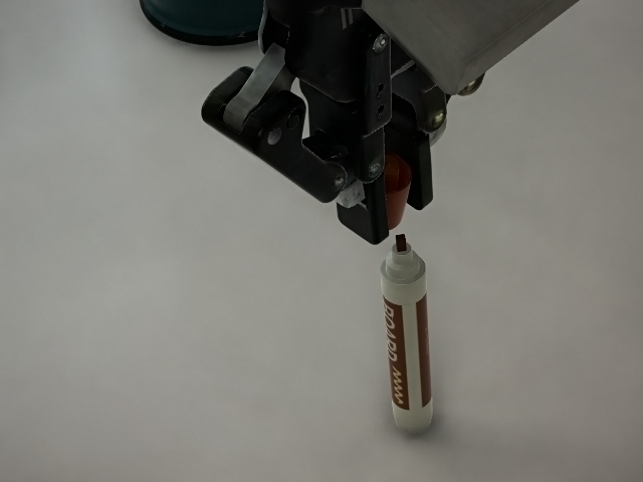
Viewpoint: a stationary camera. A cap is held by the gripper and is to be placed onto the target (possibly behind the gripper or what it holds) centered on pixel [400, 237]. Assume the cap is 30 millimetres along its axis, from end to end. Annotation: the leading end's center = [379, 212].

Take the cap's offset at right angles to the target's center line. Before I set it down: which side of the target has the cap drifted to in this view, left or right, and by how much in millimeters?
Left, 7 millimeters

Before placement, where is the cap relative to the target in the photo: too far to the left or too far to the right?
It's too far to the left.

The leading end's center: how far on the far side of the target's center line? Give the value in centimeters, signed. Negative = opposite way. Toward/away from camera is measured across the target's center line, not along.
0.4

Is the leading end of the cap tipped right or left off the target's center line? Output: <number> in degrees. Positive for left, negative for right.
8.1

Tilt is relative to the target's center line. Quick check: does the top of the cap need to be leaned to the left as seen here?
Yes.

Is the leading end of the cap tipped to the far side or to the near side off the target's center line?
far side

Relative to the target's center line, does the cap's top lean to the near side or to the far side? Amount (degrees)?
10.2° to the near side

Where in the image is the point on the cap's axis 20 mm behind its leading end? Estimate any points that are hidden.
[384, 181]

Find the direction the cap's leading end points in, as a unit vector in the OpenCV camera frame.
[-0.06, 0.56, 0.82]

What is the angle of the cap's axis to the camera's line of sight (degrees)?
35.7

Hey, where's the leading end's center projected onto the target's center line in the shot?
[399, 217]

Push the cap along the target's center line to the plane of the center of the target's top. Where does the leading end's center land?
[380, 231]
